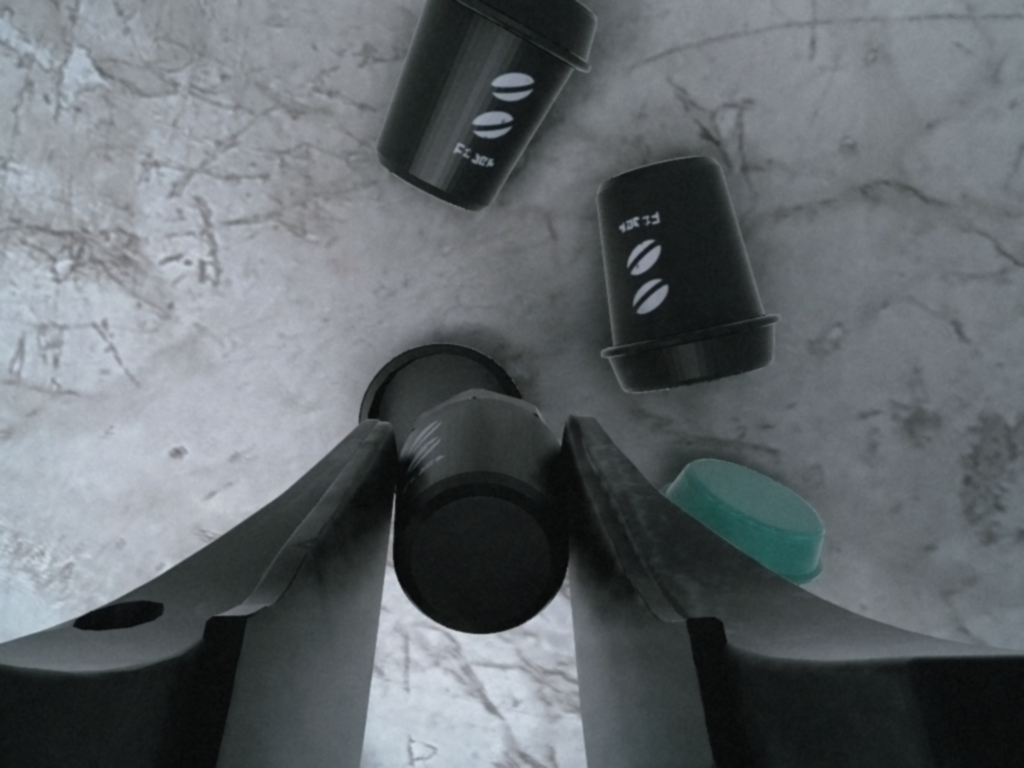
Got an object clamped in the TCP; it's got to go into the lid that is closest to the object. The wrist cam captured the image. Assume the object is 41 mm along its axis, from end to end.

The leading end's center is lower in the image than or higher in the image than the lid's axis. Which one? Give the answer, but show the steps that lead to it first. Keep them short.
Leading end at (482, 465), lid at (443, 427)
Gap along the axis ≈ 25.1 mm
Pushed straight in, it lands at (483, 432)
Its miss has a component of 5.4 px toward the bottom of the picture
Scale that way ≈ 4.5 px/mm
Offset = 5.4 / 4.5 = 1.2 mm
=> Lower
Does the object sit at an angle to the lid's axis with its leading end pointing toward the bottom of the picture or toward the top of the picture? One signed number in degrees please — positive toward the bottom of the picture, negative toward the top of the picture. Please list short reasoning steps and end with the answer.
Leading end at (482, 465)
30 mm back along its center line: (481, 530)
If it were straight, that would be at (480, 521)
The difference has a component of 9.0 px toward the bottom of the picture
At about 6.15 px/mm, that's 9.0 / 6.15 = 1.5 mm
Its tail end leans asin(1.5 / 30) = 3° that way, so its leading end points toward the top of the picture
=> -3
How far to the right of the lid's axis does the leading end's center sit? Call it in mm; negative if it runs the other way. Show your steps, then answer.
Leading end at (482, 465), lid at (443, 427)
Gap along the axis ≈ 25.1 mm
Pushed straight in, it lands at (483, 432)
Its miss has a component of 40.7 px to the right
Scale that way ≈ 4.64 px/mm
Offset = 40.7 / 4.64 = 8.8 mm
=> 8.8
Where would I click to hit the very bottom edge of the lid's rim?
(444, 499)
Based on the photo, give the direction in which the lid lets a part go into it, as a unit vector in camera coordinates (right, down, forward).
[-0.02, -0.19, 0.98]
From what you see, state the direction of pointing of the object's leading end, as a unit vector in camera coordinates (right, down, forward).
[-0.03, -0.24, 0.97]
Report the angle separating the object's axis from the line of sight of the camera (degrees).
19
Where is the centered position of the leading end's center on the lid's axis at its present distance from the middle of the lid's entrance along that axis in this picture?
(435, 460)
